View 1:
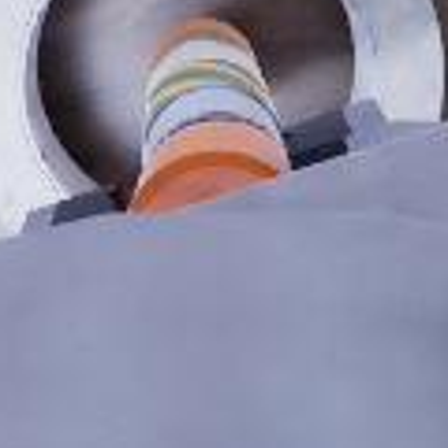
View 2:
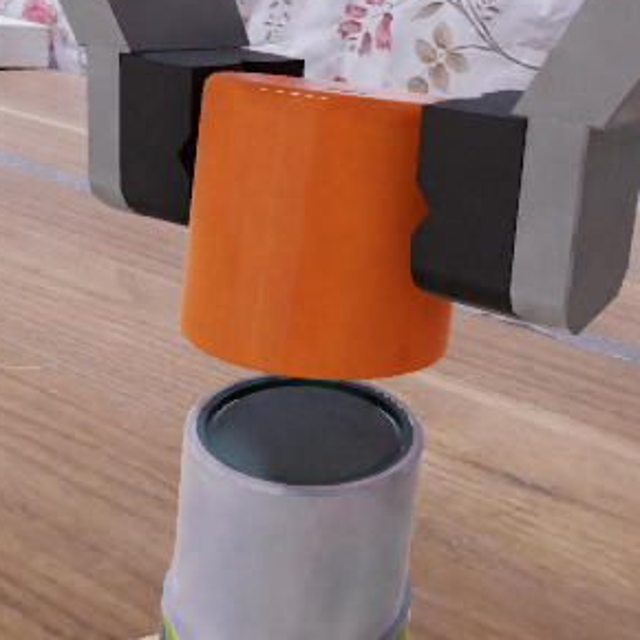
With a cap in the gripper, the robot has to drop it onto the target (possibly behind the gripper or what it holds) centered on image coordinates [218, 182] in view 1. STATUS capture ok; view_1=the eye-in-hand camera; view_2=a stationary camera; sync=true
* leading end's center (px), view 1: (221, 202)
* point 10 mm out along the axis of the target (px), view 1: (220, 200)
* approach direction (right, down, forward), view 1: [-0.04, -0.36, 0.93]
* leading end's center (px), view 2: (316, 329)
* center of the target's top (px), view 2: (307, 423)
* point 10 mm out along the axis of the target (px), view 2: (317, 332)
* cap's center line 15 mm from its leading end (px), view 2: (334, 182)
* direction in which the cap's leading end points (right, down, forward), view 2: [-0.13, 0.98, 0.12]
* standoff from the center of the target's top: 0.0104 m
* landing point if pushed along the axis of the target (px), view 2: (307, 423)
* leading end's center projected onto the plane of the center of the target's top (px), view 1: (218, 183)
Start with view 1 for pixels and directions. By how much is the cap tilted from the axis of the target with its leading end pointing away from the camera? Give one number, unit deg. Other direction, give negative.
4.2
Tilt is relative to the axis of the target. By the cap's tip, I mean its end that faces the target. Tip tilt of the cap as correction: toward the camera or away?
As correction, the tip should be tilted 4.2° toward the camera.
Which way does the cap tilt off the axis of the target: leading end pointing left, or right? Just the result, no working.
right
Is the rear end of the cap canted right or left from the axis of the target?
left
